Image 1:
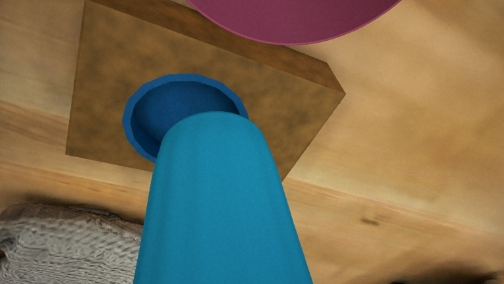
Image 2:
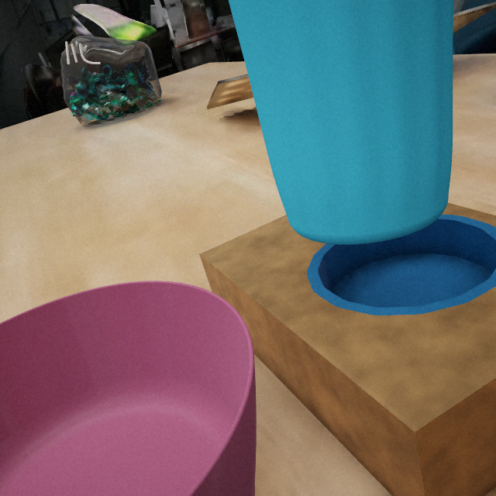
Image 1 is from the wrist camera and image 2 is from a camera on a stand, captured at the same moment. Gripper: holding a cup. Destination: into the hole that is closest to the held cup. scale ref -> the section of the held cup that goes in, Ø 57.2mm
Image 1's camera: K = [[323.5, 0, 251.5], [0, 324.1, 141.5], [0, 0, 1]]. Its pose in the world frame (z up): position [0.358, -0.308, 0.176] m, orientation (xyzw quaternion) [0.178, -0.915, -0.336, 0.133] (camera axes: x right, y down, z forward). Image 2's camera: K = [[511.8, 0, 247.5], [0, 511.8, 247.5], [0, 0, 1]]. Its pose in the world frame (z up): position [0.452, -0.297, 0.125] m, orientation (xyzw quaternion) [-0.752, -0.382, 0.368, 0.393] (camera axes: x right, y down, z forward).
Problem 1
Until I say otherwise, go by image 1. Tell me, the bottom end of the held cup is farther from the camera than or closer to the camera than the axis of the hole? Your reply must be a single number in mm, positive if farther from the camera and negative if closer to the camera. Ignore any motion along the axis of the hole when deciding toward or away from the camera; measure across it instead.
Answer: 1.6

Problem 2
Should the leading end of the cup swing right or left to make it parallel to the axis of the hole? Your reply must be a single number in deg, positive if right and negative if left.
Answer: 1

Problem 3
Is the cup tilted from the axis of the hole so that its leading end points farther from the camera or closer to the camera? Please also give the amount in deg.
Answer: 6° closer

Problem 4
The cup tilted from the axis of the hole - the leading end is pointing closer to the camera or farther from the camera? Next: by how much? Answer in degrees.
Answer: 6° closer

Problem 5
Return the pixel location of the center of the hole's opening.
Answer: (187, 128)

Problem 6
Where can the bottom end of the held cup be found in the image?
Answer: (213, 145)

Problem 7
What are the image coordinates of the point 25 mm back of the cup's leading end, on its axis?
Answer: (216, 183)

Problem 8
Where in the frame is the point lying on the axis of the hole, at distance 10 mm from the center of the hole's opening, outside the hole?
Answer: (187, 140)

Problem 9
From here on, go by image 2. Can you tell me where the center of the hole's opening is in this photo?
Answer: (404, 257)

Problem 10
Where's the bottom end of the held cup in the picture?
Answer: (366, 218)

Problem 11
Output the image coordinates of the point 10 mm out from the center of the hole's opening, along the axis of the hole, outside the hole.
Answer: (400, 231)

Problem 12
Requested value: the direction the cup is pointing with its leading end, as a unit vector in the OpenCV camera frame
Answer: [0.20, 0.92, 0.35]

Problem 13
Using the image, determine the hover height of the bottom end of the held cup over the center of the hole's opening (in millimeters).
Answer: 12.4

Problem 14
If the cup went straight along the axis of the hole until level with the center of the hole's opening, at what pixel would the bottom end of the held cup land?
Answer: (371, 249)

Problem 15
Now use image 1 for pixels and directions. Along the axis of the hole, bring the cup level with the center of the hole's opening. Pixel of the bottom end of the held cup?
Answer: (213, 130)

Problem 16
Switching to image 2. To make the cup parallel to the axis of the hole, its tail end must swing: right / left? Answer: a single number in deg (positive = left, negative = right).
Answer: 2

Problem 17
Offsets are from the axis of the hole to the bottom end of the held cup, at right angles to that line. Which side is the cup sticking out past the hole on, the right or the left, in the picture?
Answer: left

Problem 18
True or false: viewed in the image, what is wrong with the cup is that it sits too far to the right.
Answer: False
